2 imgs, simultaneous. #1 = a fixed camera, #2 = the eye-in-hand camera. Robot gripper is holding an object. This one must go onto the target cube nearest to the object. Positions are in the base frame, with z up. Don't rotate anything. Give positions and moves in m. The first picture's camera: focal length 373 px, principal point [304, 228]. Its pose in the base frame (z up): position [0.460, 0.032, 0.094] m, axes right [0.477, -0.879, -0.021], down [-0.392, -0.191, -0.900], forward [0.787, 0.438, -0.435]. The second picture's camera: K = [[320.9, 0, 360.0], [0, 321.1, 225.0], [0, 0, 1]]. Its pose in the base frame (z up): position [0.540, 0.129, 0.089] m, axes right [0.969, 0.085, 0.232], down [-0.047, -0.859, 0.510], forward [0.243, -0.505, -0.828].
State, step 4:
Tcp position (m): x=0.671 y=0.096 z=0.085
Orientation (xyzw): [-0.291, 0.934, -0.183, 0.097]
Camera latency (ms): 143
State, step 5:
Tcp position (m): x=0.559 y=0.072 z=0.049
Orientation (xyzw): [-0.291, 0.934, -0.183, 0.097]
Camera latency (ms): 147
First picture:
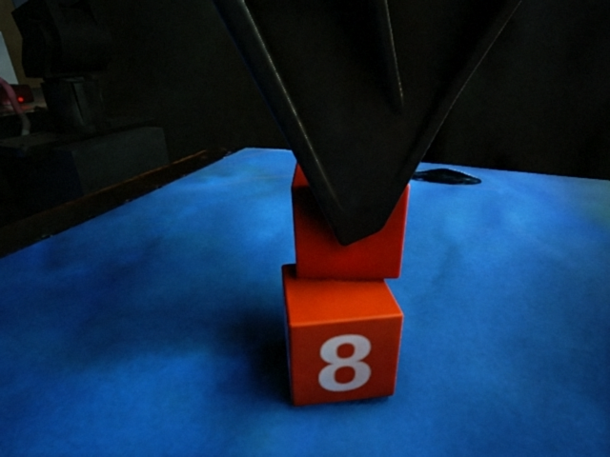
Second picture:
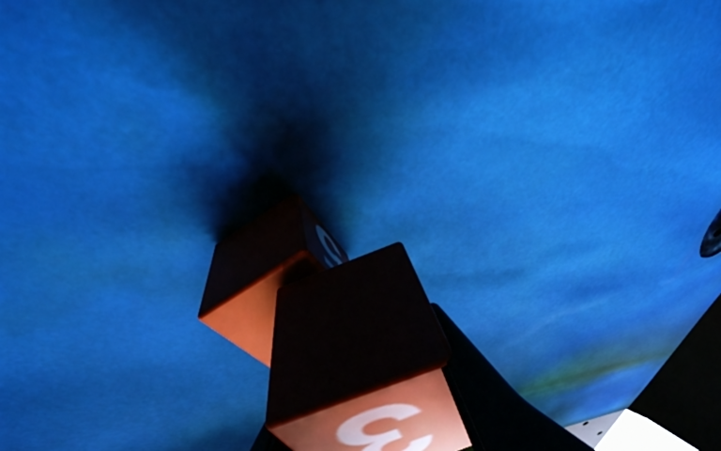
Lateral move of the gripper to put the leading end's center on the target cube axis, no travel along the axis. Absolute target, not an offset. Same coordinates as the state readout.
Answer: x=0.542 y=0.068 z=0.049
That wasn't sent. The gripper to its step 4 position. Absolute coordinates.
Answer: x=0.671 y=0.096 z=0.085
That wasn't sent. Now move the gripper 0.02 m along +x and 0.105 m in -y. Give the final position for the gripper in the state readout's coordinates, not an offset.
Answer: x=0.579 y=-0.033 z=0.049
